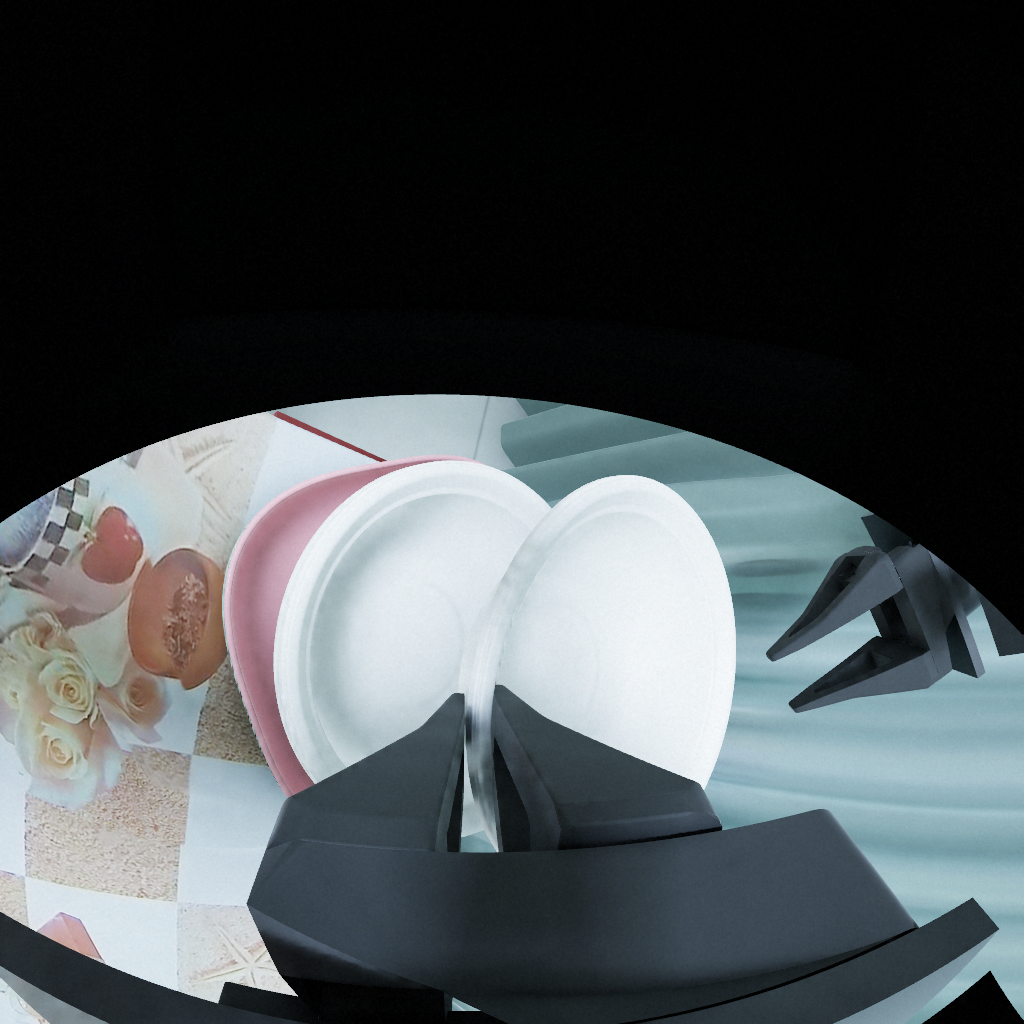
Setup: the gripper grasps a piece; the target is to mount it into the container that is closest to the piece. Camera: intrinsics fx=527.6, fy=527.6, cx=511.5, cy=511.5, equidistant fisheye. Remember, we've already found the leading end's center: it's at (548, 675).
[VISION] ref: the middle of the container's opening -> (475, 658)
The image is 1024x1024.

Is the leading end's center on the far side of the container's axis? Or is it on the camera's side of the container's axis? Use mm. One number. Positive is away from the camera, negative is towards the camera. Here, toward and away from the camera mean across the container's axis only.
28.4

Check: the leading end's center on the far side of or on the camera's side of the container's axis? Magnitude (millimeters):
28.4 mm to the far side

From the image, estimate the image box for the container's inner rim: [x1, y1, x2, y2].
[299, 475, 591, 827]

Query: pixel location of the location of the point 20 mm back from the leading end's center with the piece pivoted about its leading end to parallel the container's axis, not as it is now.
(590, 682)

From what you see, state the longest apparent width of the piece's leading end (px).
209

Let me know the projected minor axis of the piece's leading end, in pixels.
145

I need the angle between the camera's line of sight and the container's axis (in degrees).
40

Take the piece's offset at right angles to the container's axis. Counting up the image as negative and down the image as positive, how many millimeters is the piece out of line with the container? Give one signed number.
+1.3 mm

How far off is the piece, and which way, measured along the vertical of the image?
1.3 mm toward the bottom

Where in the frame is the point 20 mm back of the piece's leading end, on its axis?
(589, 682)

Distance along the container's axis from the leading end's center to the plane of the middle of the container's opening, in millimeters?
9.0 mm

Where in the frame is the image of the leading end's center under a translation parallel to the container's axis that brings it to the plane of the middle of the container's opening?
(530, 672)

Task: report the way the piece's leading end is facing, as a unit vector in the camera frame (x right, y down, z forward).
[-0.67, 0.08, 0.74]
